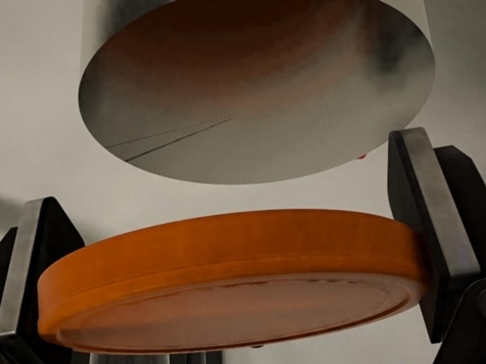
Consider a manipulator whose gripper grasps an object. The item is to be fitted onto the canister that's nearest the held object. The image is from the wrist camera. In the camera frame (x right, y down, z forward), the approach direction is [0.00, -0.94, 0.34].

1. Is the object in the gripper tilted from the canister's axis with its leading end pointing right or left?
left

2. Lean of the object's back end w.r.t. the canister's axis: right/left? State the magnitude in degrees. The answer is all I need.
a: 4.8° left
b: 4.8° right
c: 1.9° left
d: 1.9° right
b

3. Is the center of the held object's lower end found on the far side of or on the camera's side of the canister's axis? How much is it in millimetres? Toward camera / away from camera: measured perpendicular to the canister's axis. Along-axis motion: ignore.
9.1 mm to the far side

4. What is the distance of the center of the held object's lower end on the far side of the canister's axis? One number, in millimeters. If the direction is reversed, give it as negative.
9.1

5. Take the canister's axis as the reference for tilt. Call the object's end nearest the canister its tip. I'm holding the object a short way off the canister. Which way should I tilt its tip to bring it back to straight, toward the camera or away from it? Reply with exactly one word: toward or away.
away

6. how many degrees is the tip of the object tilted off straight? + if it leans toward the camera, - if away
+2.2°

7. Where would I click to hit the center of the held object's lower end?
[224, 277]

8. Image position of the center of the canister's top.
[250, 111]

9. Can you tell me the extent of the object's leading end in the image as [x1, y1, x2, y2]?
[38, 208, 418, 317]

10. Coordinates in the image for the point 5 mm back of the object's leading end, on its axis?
[227, 301]

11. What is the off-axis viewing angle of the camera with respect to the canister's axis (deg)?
57.7

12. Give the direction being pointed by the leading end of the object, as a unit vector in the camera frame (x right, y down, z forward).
[-0.09, -0.94, 0.32]

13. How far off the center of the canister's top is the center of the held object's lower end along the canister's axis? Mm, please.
33.9 mm

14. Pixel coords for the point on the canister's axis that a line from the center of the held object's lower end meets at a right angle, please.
[259, 262]

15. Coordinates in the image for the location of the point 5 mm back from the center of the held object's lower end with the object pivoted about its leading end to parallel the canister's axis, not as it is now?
[225, 301]

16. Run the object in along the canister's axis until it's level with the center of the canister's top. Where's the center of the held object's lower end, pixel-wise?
[218, 135]
